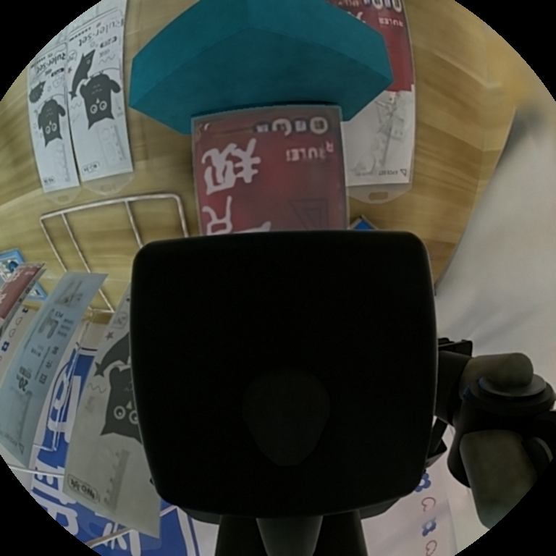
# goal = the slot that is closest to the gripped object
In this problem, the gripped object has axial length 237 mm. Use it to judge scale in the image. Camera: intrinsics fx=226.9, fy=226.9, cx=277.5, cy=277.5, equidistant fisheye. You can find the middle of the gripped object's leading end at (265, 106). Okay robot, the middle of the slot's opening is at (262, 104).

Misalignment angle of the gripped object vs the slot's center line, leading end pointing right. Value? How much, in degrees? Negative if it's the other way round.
0
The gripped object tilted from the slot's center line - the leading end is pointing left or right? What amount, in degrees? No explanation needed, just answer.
0°
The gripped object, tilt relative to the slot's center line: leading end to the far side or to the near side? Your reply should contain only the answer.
Far side
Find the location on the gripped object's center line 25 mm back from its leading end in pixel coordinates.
(268, 146)
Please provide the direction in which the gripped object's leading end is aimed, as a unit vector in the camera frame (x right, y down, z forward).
[-0.08, -0.95, -0.31]
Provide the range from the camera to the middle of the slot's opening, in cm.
13.6 cm
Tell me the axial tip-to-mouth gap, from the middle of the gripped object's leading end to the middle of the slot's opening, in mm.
2
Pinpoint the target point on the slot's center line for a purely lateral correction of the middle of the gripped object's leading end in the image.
(262, 106)
